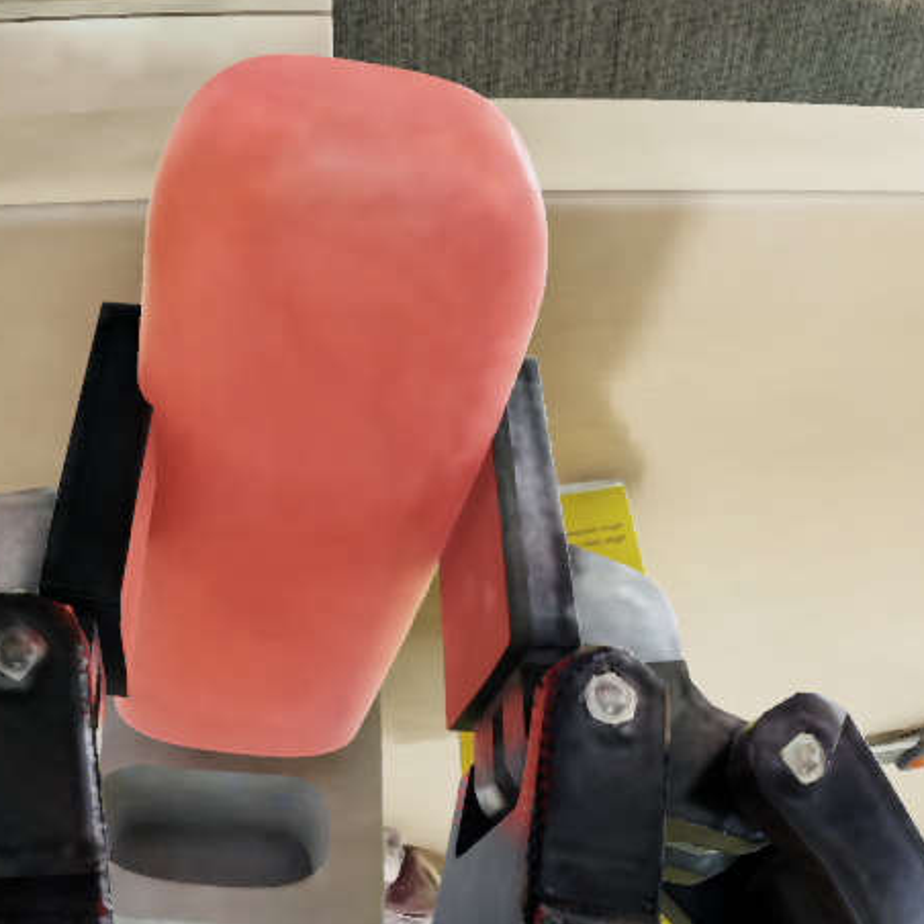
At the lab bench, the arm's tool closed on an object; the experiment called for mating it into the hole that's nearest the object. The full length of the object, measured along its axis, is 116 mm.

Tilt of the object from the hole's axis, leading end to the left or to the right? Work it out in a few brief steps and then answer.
Leading end at [238, 696]
50 mm back along its center line: [277, 545]
If it were straight, that would be at [247, 526]
The difference has a component of 29.4 px to the right
At about 7.78 px/mm, that's 29.4 / 7.78 = 3.8 mm
Its rear end leans asin(3.8 / 50) = 4° that way, so its leading end points to the left
So: left

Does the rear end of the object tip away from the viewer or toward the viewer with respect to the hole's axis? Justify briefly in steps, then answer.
If it were straight, the object would be seen about 26° from end-on
It's seen about 24° from end-on
Its rear end leans 26 - 24 = 2° toward the viewer, so its leading end points away from the viewer
So: toward

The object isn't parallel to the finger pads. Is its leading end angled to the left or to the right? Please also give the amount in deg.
0°

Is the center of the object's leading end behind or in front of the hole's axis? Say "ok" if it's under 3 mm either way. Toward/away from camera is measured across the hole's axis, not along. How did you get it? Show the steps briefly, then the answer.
Leading end at [238, 696], hole at [209, 827]
Gap along the axis ≈ 18.8 mm
Pushed straight in, it lands at [235, 739]
Its miss has a component of 88.4 px away from the viewer
Scale that way ≈ 4.95 px/mm
Offset = 88.4 / 4.95 = 17.9 mm
So: behind
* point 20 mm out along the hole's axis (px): [209, 788]
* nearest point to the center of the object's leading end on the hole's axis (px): [209, 791]
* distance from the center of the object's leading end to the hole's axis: 18.4 mm
